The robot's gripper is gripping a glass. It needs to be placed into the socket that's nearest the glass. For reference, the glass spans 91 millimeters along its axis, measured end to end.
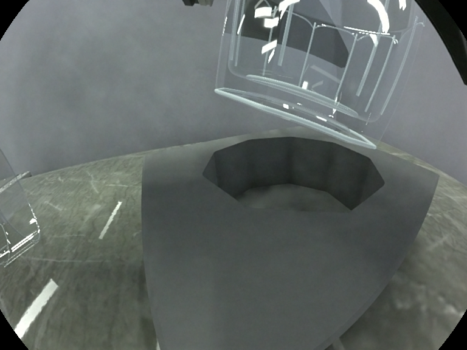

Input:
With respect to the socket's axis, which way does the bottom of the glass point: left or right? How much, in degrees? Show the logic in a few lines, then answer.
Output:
Bottom at [296, 113]
30 mm back along its center line: [317, 42]
If it were straight, that would be at [292, 37]
The difference has a component of 24.3 px right
At about 2.66 px/mm, that's 24.3 / 2.66 = 9.1 mm
Its top leans asin(9.1 / 30) = 18° that way, so its bottom points left
Answer: Left, 18°
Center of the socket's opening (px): [294, 158]
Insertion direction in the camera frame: [0.07, 0.90, 0.43]
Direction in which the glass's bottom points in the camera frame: [-0.23, 0.85, 0.47]
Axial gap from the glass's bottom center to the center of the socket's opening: 18.1 mm
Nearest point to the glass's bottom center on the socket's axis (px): [295, 114]
